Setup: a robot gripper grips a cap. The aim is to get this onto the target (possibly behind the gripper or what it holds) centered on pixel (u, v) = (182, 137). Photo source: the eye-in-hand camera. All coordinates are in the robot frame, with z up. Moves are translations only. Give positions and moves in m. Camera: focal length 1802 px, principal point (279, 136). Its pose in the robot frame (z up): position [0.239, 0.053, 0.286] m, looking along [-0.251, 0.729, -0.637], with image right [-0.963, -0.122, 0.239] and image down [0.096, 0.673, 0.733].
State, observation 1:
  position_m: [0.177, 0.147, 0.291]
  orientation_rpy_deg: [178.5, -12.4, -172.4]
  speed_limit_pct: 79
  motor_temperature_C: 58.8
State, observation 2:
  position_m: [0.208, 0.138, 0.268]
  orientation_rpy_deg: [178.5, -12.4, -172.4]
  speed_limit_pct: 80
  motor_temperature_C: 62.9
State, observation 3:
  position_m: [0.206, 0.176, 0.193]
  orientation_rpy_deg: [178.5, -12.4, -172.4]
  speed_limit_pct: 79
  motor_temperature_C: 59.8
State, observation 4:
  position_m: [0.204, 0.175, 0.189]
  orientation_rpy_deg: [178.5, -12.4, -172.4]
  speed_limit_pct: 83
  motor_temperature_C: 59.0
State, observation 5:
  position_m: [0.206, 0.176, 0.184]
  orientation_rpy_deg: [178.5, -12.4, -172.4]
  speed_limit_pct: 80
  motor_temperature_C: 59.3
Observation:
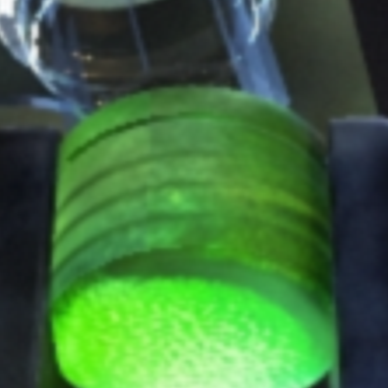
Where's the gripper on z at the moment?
0.184 m
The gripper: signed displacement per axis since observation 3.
[0.000, 0.000, -0.009]
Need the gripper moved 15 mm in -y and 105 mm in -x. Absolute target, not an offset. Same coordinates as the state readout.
[0.101, 0.161, 0.184]
